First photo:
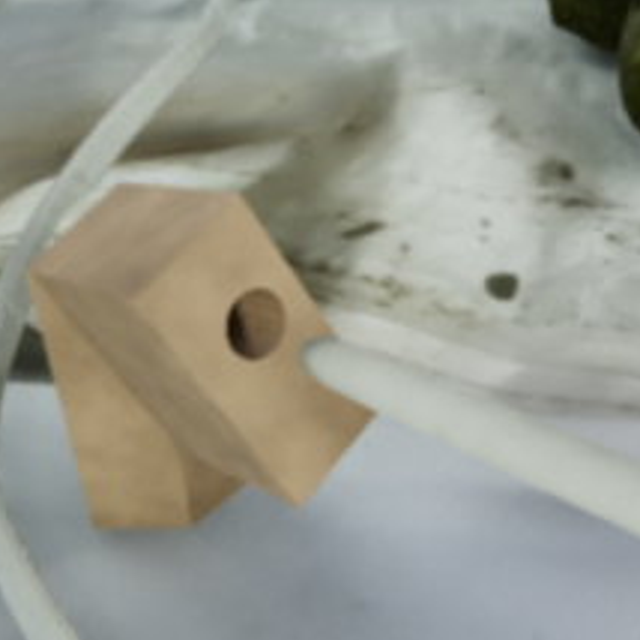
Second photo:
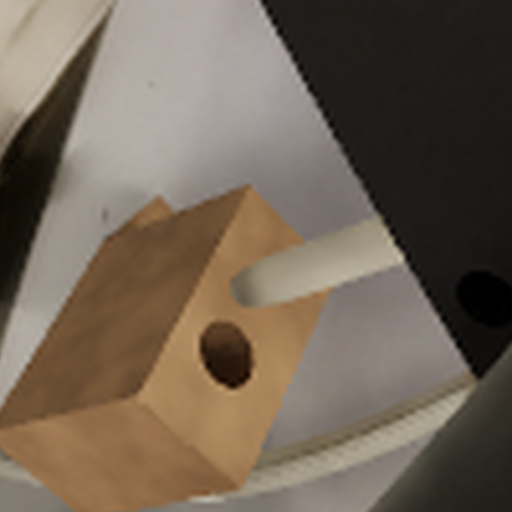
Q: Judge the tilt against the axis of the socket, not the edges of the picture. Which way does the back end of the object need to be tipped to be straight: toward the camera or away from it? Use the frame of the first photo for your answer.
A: The back end needs to be tipped toward the camera.
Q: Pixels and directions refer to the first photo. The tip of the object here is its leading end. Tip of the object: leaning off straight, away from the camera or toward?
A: Toward
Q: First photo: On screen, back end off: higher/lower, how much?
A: Lower, 5°
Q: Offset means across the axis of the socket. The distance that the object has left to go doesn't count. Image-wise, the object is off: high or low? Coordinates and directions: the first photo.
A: Low
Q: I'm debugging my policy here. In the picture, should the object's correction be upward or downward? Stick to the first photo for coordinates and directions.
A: Upward
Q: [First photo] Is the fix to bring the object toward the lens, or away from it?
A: Toward the lens, 10 mm.
